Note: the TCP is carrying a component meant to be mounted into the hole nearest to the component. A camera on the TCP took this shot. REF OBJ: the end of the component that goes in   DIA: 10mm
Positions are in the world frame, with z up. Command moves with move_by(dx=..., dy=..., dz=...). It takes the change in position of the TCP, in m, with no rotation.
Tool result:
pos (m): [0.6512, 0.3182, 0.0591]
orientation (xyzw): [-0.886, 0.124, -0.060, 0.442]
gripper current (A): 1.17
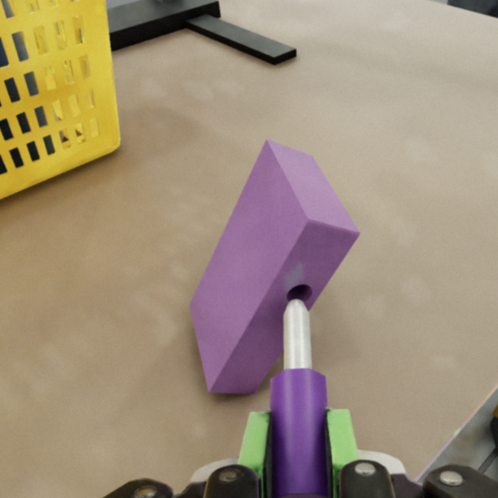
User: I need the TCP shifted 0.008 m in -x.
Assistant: move_by(dx=-0.0080, dy=0.0000, dz=0.0000)
